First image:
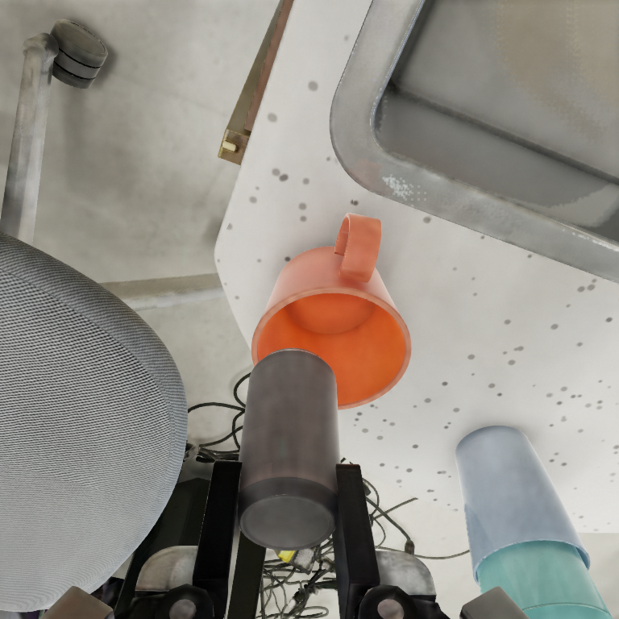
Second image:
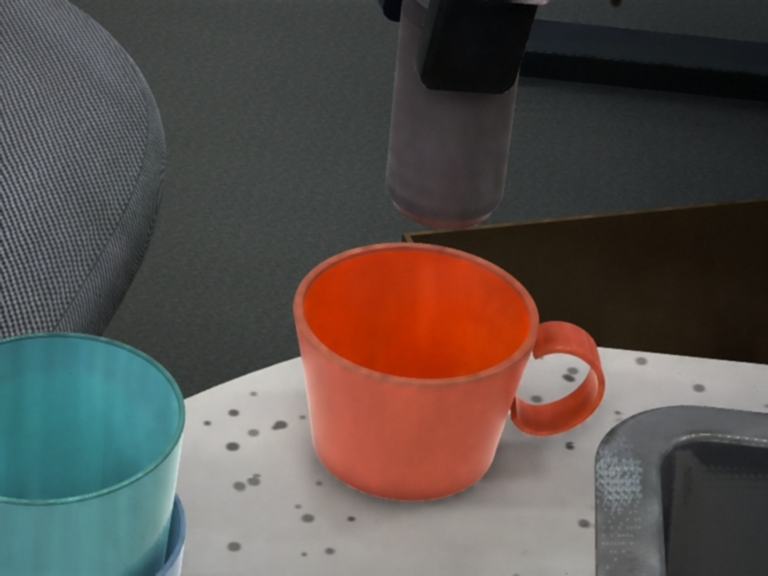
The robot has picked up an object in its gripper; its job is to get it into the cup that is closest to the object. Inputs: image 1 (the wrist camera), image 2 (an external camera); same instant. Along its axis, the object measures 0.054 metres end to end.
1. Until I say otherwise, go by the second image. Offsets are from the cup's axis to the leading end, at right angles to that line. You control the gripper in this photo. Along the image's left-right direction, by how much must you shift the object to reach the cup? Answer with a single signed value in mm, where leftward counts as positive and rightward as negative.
+3.5 mm
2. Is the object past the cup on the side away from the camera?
Yes
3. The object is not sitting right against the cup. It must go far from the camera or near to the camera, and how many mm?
Near to the camera, by 15.3 mm.
